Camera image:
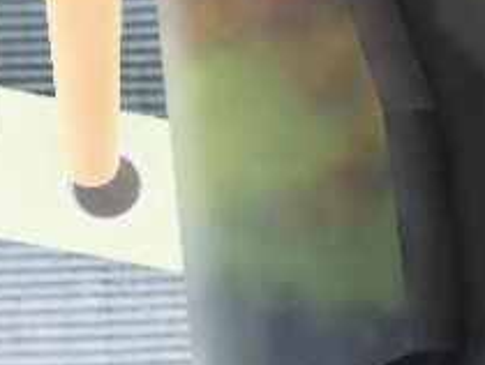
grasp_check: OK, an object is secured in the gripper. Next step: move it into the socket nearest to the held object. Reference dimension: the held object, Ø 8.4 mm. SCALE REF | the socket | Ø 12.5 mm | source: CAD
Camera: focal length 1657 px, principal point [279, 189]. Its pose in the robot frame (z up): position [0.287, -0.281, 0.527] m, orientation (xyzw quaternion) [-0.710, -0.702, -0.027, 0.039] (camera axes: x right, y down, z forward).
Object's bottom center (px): [91, 161]
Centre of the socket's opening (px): [104, 181]
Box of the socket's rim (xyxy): [67, 144, 142, 219]
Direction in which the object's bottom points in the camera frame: [-0.10, 0.26, 0.96]
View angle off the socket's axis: 1°
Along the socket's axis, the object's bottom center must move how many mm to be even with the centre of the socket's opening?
Can't tell exactly when looking along the axis: roughly 3 to 32 mm. A look from the side would settle it.
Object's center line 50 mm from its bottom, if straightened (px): [83, 147]
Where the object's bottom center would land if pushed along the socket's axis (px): [94, 166]
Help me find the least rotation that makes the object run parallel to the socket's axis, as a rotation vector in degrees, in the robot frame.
[0, 14, 0]
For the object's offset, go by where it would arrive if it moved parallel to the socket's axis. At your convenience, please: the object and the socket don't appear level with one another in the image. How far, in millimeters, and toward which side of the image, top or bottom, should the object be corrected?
Toward the bottom, 2.5 mm
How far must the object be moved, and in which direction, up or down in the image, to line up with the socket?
2.5 mm down
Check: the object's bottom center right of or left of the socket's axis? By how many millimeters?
Left, 1.8 mm
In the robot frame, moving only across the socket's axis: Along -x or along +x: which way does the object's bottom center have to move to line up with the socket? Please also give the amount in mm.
+x, 2.6 mm
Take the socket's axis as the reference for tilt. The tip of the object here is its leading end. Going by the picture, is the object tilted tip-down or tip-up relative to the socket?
tip-down
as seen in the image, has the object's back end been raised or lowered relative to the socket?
it's been raised.
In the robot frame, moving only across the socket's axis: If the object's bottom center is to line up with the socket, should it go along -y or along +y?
+y
